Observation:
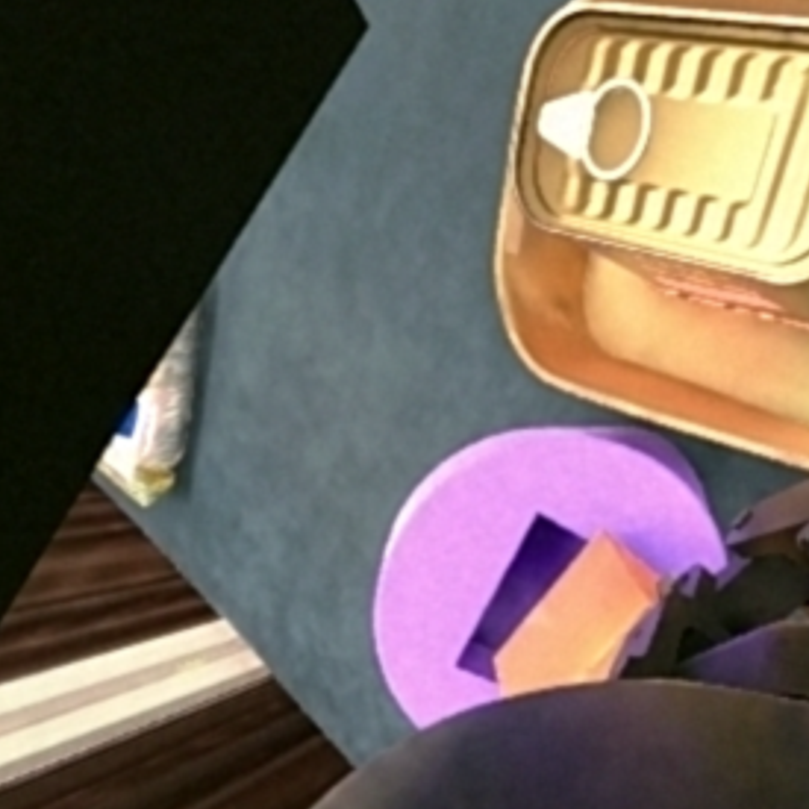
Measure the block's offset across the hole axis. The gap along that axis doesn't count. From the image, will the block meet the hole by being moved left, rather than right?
Yes
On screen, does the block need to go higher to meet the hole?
Yes
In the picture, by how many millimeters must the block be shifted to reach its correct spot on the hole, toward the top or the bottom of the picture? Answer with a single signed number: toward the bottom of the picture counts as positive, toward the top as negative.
-2.1 mm
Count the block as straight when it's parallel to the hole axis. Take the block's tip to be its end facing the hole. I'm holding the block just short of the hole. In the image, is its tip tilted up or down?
Up
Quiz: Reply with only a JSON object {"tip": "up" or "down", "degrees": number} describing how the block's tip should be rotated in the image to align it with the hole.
{"tip": "down", "degrees": 5}
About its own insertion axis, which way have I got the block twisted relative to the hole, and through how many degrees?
Clockwise, through 9 degrees.
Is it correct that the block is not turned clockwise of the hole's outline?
No
